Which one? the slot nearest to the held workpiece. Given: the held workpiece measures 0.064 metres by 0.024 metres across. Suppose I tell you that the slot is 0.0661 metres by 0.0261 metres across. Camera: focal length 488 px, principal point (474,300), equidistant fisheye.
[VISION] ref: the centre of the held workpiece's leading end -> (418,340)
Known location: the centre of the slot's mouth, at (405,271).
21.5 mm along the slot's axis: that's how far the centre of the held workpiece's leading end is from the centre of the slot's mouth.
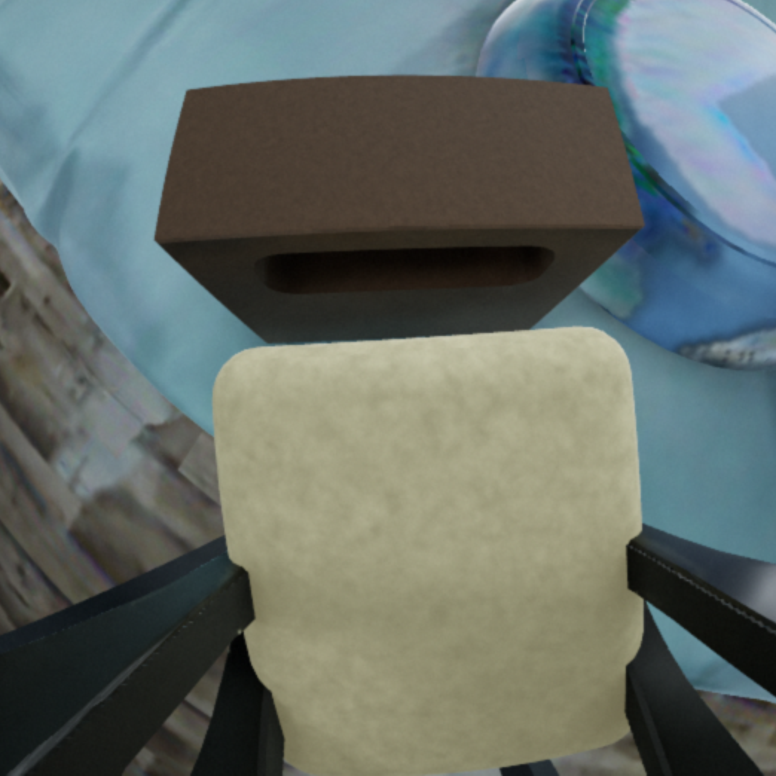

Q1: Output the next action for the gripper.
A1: Tilt the held workpiece's rear end 6 degrees closer to the camera, pivoting on its leading end. Twist it 3 degrees clockwise, as seen from its rear end. Shift the held workpiece 1.7 mm left and 27.1 mm farther from the camera. Then guide it straight in.
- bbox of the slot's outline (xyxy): [243, 245, 566, 295]
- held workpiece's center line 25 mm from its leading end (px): (431,499)
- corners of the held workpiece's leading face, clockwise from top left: (223,345), (612,320), (577,334), (259,354)
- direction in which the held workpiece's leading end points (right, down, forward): [-0.08, -0.98, 0.18]
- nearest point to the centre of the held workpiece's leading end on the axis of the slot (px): (410,368)
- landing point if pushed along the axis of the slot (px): (411,216)
